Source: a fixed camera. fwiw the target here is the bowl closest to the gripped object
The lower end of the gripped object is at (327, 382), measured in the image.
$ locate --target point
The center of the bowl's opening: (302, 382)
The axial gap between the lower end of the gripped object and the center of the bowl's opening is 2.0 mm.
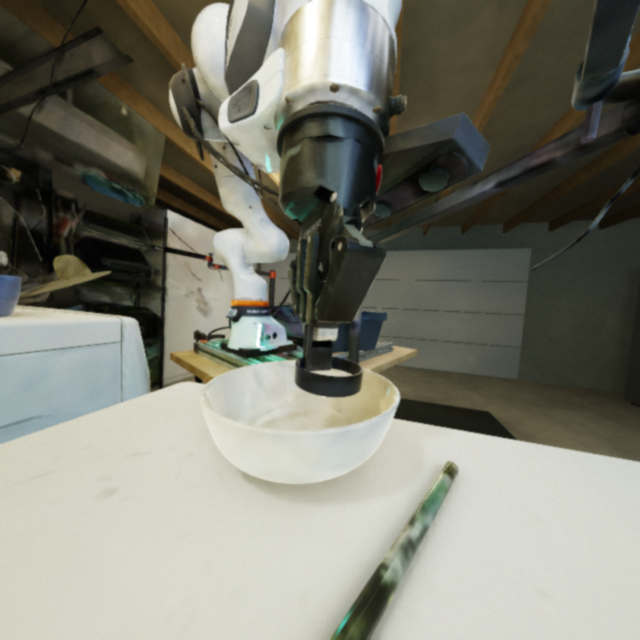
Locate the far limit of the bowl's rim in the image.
(306, 361)

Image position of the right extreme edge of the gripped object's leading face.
(361, 386)

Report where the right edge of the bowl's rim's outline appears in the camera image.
(389, 386)

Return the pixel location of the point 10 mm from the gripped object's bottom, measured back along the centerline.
(329, 370)

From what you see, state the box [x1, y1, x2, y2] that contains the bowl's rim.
[205, 361, 393, 432]

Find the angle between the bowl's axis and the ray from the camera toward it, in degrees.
71

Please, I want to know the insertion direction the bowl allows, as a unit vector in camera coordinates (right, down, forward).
[-0.05, 1.00, 0.06]

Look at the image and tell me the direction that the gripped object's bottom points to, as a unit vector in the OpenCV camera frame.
[-0.10, 0.99, 0.10]

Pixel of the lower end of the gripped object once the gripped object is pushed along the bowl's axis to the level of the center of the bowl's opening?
(327, 385)

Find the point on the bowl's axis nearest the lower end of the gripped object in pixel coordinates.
(302, 380)

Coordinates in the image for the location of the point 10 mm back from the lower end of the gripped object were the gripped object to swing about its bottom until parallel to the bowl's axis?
(328, 369)

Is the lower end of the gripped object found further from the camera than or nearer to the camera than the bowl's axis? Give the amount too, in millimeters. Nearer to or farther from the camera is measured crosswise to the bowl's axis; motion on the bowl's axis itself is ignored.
3 mm nearer

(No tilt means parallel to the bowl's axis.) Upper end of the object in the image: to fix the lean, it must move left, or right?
left

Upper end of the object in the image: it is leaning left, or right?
right

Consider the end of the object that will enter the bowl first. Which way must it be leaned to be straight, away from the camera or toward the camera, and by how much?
Toward the camera, 2°

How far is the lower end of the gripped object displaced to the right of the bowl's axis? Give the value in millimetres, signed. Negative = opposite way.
19
